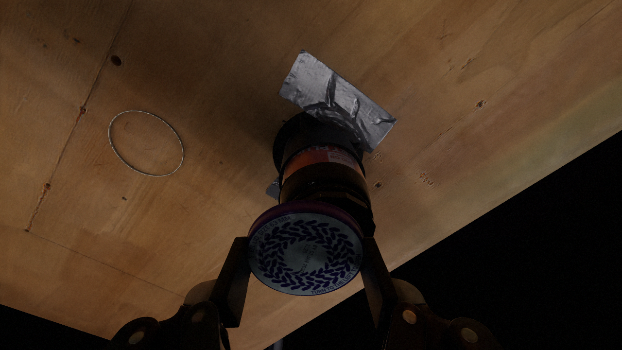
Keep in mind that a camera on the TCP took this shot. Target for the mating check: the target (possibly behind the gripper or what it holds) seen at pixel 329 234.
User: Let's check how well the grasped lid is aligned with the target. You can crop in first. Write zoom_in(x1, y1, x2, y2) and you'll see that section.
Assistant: zoom_in(230, 60, 500, 330)
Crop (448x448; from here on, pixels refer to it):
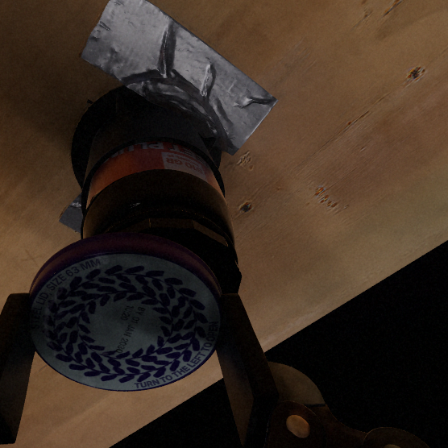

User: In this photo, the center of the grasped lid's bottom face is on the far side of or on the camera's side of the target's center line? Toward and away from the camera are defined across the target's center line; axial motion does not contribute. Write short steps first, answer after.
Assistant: Leading end at (125, 311), target at (164, 289)
Gap along the axis ≈ 13.9 mm
Pushed straight on, it lands at (125, 283)
Its miss has a component of 9.0 px towards the camera
Scale that way ≈ 1.95 px/mm
Offset = 9.0 / 1.95 = 4.6 mm
=> camera's side

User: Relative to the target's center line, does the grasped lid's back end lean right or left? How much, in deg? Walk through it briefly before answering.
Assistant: Leading end at (125, 311)
10 mm back along its center line: (125, 334)
If it were straight, that would be at (125, 334)
The difference has a component of 0.4 px left
At about 3.08 px/mm, that's 0.4 / 3.08 = 0.1 mm
Its back end leans asin(0.1 / 10) = 1° that way, so its leading end points right
=> 1° left

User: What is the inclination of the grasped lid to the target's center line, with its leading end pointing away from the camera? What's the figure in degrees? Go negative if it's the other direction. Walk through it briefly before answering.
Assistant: If it were straight, the grasped lid would be seen about 47° from end-on
It's seen about 46° from end-on
Its back end leans 47 - 46 = 1° towards the camera, so its leading end points away from the camera
=> 1
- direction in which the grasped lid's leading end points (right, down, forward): [-0.01, -0.46, 0.89]
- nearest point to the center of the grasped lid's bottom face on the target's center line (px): (168, 317)
